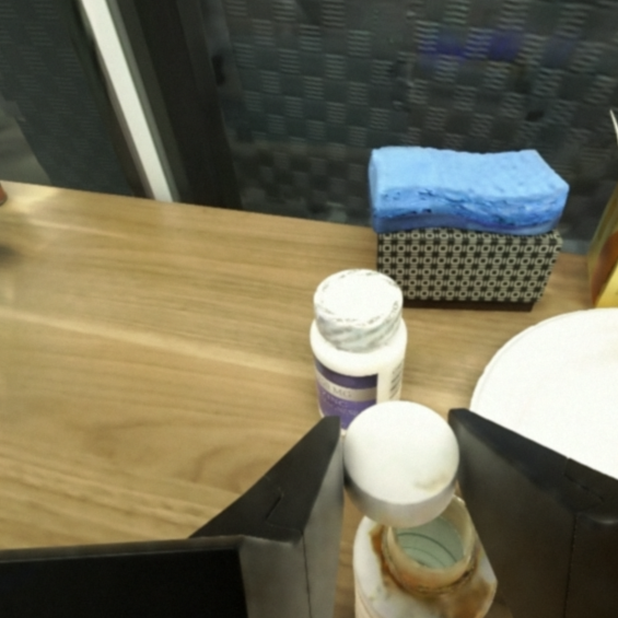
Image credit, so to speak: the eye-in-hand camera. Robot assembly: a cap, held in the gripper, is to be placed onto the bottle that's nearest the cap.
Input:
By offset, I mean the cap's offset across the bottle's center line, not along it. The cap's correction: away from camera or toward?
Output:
Toward the camera.

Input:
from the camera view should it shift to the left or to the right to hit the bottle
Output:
to the right

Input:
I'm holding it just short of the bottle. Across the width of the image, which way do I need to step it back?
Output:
To the right.

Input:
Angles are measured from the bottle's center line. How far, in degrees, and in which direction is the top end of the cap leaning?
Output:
3° to the left

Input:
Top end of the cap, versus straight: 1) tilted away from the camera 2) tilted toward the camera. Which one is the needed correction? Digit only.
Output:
2

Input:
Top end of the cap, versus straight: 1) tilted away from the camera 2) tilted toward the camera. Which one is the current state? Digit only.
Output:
1

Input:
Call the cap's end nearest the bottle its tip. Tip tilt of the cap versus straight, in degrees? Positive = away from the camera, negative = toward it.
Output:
-3°
